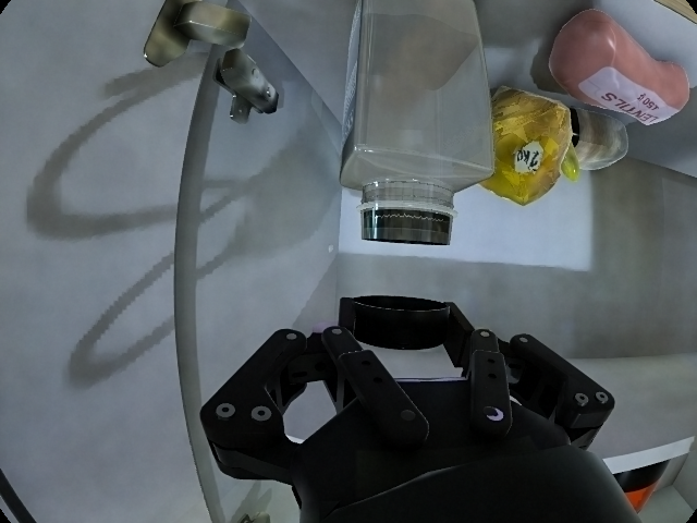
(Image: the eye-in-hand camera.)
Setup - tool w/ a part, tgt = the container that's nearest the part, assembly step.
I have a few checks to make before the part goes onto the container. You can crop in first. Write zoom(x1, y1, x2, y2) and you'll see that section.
zoom(320, 200, 490, 370)
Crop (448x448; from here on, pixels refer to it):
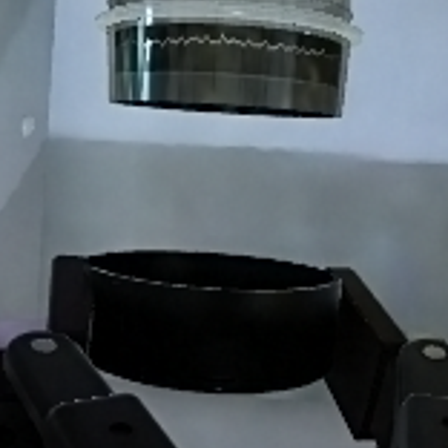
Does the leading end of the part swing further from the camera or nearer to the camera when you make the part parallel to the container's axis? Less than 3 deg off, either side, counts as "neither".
neither
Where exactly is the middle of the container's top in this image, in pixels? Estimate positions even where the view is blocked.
(225, 109)
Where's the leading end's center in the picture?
(211, 267)
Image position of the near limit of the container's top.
(225, 104)
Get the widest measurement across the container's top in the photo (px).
235 px
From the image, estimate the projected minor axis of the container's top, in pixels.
9 px
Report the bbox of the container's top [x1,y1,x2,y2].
[108, 100, 342, 118]
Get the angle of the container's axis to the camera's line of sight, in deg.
87.8 deg
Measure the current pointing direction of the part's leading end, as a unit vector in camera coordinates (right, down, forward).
[0.06, -1.00, -0.01]
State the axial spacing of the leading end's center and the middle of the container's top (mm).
33.0 mm
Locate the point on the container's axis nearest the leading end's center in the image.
(213, 267)
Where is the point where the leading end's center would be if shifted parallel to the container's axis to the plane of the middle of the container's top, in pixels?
(223, 109)
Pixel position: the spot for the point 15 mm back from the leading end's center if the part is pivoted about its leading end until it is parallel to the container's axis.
(205, 336)
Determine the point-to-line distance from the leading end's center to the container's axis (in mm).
0.5 mm
